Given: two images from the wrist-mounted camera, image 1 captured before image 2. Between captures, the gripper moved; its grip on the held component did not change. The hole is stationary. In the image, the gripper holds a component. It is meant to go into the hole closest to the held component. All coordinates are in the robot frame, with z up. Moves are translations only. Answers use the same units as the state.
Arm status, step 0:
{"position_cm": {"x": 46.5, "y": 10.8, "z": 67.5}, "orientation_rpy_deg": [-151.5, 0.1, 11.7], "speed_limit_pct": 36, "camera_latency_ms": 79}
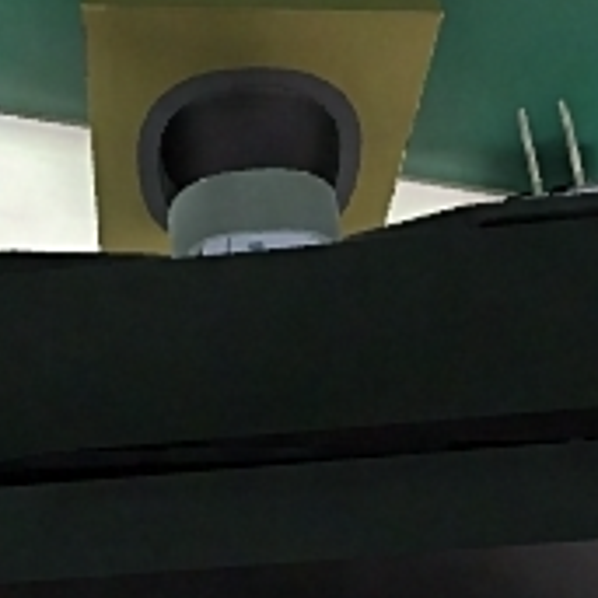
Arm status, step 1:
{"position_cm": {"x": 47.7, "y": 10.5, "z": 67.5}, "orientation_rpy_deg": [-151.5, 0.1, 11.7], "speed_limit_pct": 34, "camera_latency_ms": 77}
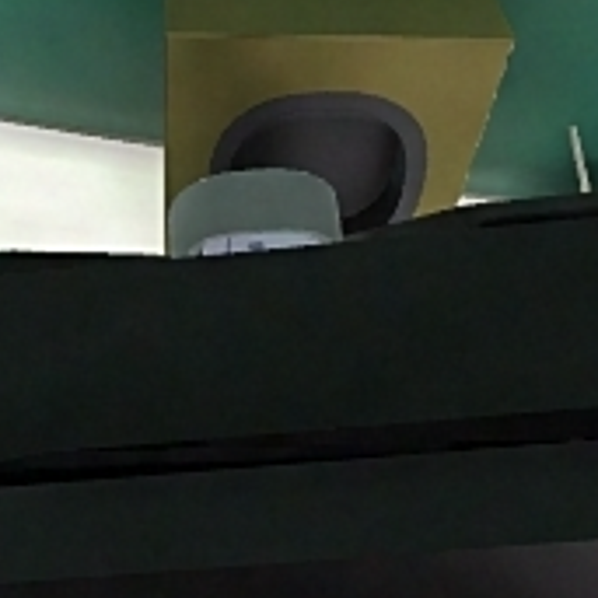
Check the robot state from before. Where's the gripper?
{"x": 47.7, "y": 10.5, "z": 67.5}

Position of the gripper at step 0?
{"x": 46.5, "y": 10.8, "z": 67.5}
